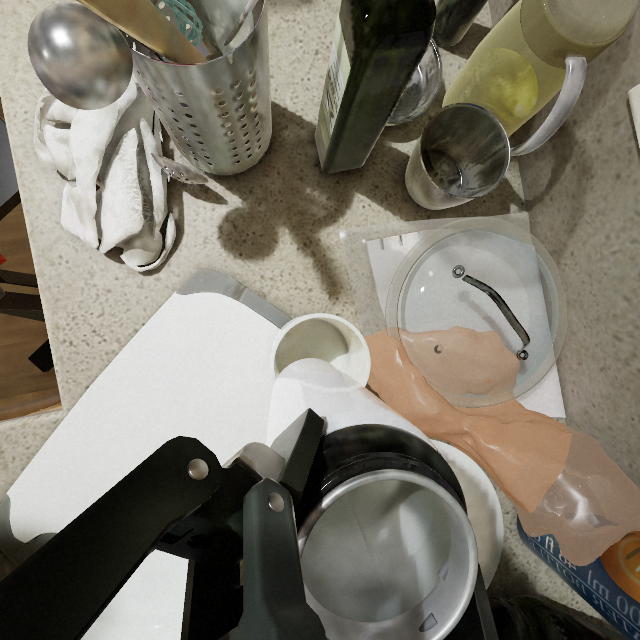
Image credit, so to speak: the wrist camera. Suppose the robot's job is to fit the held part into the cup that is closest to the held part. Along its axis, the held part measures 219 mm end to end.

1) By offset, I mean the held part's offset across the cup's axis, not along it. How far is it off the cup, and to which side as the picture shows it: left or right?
10 mm to the left

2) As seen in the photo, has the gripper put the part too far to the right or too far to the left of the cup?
It has put it too far to the left.

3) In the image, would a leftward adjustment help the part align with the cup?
No

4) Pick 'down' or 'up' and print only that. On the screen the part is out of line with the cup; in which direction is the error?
down

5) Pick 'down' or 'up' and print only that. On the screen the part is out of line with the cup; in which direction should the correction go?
up
